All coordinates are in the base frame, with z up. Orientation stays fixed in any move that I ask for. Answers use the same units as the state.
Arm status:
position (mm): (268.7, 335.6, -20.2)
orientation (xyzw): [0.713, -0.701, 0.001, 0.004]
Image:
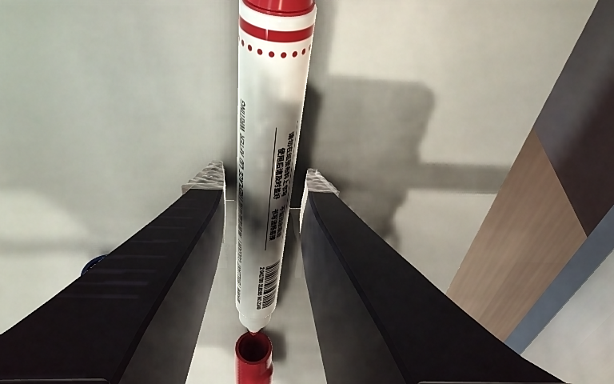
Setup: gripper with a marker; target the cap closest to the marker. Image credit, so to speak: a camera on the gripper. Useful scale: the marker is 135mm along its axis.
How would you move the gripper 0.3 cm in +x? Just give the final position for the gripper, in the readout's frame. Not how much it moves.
(271.7, 335.6, -20.2)
